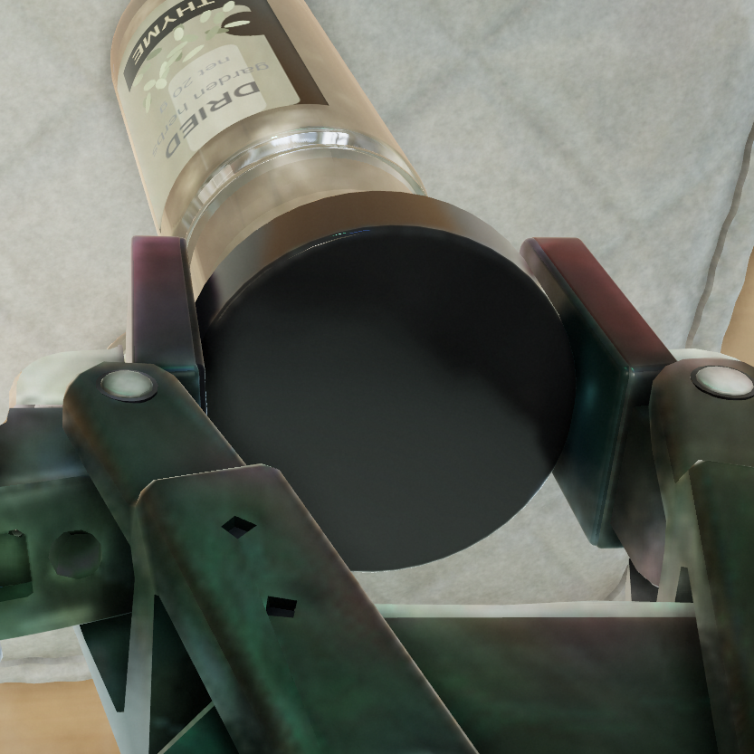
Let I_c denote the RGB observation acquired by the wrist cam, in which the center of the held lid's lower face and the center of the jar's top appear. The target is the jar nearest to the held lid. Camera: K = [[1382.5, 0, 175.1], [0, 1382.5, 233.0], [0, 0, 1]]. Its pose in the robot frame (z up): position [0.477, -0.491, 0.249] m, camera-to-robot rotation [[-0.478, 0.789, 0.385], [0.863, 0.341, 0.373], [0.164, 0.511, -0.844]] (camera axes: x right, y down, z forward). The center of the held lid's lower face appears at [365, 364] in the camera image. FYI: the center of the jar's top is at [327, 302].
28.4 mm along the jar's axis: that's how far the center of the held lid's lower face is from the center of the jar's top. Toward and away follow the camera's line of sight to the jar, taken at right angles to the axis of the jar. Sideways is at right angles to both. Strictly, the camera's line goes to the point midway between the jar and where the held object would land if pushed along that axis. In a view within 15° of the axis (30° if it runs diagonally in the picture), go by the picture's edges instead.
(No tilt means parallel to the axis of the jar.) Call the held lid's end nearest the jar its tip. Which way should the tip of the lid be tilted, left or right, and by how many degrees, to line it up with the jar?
Left, 3.1 degrees
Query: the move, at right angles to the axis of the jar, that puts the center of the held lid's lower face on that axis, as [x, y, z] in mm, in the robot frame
[7.5, 8.2, 0.0]
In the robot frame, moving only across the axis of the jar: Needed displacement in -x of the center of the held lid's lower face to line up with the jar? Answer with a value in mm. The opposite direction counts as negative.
-7.5
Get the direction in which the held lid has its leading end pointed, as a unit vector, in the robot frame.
[0.08, 0.19, -0.98]
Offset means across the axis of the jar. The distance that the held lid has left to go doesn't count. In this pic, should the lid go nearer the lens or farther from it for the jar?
Farther
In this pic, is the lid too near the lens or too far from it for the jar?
Too near
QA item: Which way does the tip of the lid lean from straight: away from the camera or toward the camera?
The tip leans 11.4° away from the camera.
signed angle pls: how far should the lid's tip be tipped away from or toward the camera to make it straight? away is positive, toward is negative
-11.4°
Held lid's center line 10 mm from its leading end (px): [380, 406]
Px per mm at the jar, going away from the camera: 5.8
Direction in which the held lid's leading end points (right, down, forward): [-0.03, -0.37, 0.93]
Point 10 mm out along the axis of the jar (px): [347, 344]
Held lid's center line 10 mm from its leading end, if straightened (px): [391, 418]
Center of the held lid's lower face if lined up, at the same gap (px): [388, 432]
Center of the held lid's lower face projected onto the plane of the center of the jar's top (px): [306, 239]
